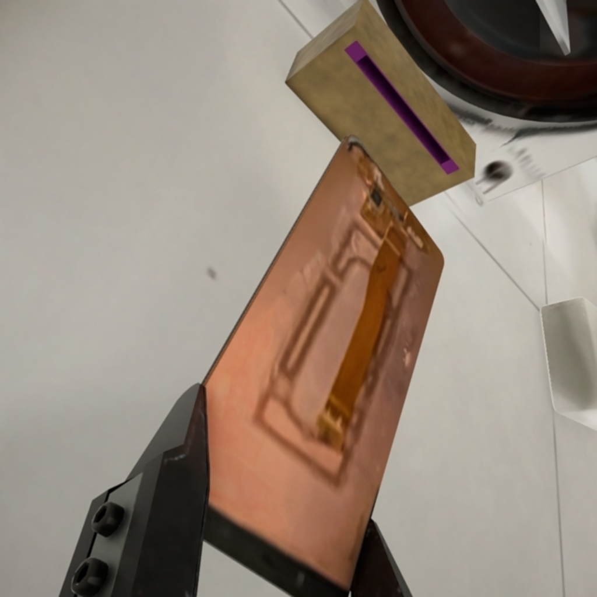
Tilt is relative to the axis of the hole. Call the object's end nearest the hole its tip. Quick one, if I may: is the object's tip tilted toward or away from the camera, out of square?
Away

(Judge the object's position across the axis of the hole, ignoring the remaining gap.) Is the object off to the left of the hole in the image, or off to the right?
It's off to the right.

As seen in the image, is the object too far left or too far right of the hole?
Too far right

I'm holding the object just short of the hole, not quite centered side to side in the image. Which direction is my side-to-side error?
Rightward.

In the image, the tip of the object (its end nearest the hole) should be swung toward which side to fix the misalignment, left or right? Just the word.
left

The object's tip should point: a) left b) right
a

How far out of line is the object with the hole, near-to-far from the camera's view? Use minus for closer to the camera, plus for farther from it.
-13.5 mm

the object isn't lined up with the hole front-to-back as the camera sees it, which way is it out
forward, toward the camera

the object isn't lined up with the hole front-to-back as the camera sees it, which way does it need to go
back, away from the camera
